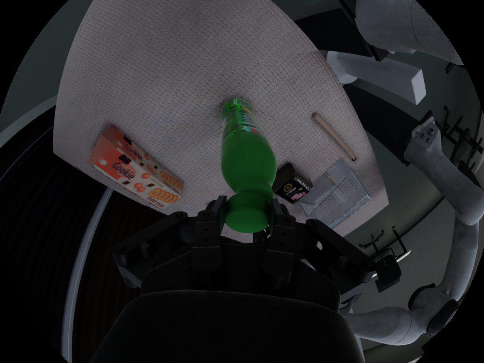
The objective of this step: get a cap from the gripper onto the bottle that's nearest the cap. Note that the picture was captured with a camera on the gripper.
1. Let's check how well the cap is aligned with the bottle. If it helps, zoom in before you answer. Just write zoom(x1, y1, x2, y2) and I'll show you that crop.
zoom(210, 150, 310, 250)
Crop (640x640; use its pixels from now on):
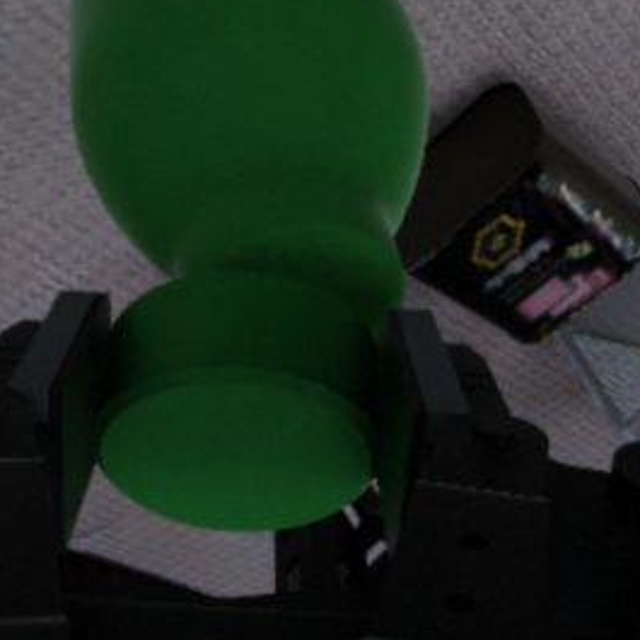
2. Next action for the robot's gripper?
Tilt the cap's tail end 10.4° right, pivoting on its leading end. Shift the cap 9.3 mm right and 2.1 mm to the near side. Then guide it straight on.
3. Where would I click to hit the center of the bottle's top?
x=297, y=315
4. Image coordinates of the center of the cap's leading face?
x=242, y=364
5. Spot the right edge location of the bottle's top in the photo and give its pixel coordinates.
x=407, y=293
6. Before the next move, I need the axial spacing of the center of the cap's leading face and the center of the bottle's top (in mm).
5.6
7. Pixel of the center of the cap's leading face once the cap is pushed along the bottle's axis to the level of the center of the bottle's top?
x=237, y=335
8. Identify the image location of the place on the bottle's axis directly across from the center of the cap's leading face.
x=303, y=343
